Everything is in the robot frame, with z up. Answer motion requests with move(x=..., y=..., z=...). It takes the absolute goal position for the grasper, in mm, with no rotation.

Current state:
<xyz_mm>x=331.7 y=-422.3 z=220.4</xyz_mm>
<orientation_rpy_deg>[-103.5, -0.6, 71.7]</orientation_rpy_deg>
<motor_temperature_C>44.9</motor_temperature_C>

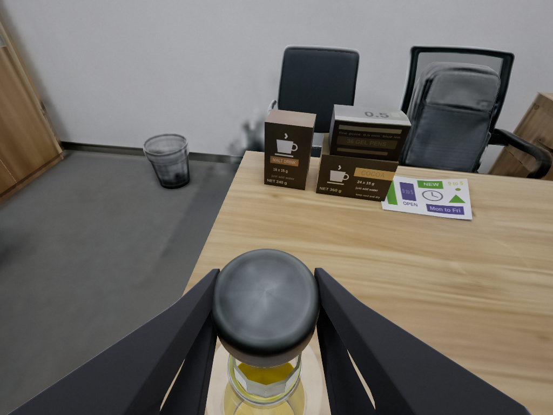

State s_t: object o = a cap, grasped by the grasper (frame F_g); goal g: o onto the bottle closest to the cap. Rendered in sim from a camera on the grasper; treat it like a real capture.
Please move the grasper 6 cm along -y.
move(x=331.7, y=-482.3, z=220.4)
